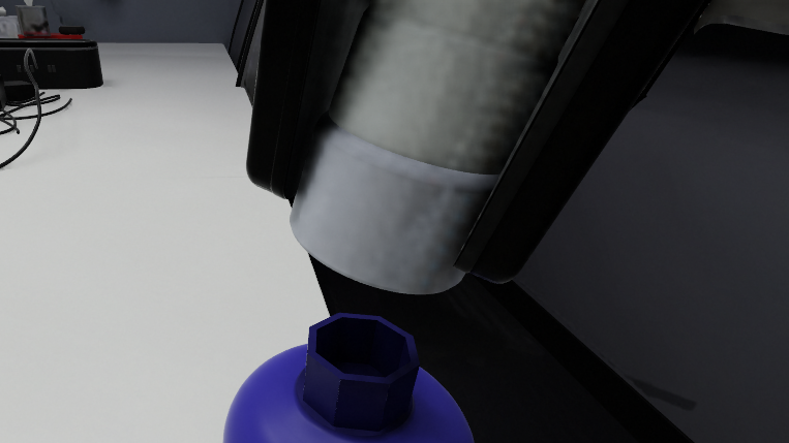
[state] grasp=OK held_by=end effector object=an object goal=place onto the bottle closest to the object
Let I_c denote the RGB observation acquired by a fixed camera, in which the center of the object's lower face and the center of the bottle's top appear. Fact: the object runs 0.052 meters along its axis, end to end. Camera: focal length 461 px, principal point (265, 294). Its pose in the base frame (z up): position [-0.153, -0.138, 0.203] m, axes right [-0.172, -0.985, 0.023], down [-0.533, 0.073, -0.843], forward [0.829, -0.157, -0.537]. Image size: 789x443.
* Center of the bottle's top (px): (361, 345)
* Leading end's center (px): (374, 242)
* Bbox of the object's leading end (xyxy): [288, 202, 462, 295]
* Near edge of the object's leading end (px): (366, 286)
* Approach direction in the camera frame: [-0.02, 0.84, 0.54]
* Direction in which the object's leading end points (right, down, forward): [-0.21, 0.80, 0.56]
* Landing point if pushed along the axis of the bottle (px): (355, 358)
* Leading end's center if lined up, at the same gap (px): (381, 232)
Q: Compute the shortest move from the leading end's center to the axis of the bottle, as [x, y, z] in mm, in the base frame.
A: [3.3, -2.3, 0.0]
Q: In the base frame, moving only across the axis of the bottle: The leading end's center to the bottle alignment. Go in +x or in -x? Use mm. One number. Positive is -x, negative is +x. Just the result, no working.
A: -3.3
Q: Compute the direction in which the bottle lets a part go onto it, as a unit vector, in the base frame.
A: [0.00, 0.00, -1.00]
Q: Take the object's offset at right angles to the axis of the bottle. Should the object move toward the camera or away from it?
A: away
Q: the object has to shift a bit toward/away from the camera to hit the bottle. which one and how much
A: away, 3.9 mm
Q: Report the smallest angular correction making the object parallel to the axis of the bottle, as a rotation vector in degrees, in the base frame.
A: [-10, 4, 0]
